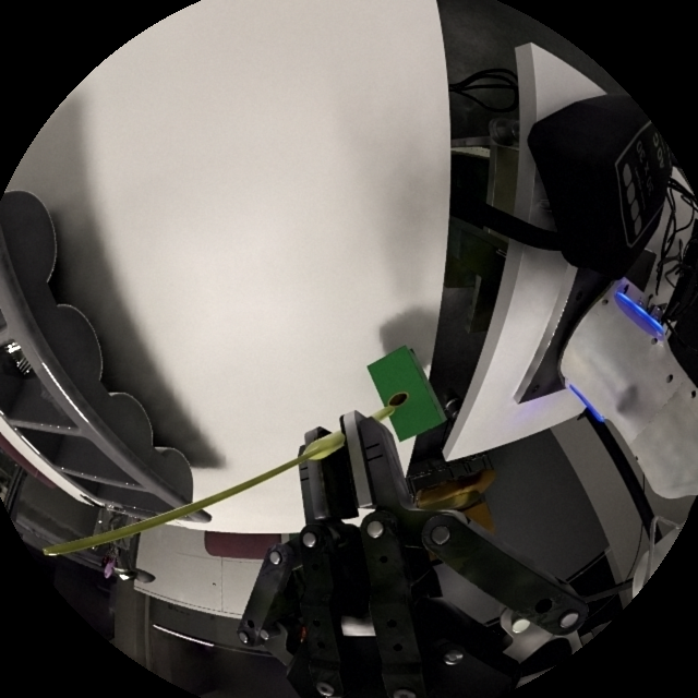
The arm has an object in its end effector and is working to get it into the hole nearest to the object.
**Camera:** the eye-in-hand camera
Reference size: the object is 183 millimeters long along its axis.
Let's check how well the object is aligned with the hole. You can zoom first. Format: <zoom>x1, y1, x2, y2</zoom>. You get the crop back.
<zoom>320, 370, 430, 480</zoom>
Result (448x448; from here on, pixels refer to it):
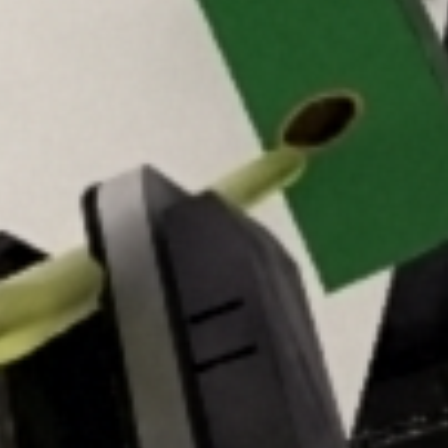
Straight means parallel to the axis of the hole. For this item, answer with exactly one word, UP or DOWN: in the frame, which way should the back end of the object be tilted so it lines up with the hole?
UP
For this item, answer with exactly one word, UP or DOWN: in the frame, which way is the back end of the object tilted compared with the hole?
DOWN
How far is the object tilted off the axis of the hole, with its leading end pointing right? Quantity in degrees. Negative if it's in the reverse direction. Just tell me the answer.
-2.9
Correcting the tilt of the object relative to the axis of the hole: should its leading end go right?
Yes
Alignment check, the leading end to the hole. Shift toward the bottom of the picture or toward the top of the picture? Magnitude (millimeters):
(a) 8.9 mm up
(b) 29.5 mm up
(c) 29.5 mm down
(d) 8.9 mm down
a
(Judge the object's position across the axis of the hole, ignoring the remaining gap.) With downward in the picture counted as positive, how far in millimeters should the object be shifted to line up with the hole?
-8.9 mm
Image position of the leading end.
[278, 168]
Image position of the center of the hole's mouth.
[319, 122]
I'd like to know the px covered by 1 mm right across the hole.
4.8
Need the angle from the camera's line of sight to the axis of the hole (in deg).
14.4°
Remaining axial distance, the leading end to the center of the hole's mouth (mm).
Unclear when looking along the axis: probably 16 to 38 mm. A side view would help.
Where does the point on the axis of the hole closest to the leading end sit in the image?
[277, 117]
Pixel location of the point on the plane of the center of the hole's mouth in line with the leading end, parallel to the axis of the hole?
[320, 166]
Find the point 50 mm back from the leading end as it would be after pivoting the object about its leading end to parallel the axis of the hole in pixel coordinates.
[168, 171]
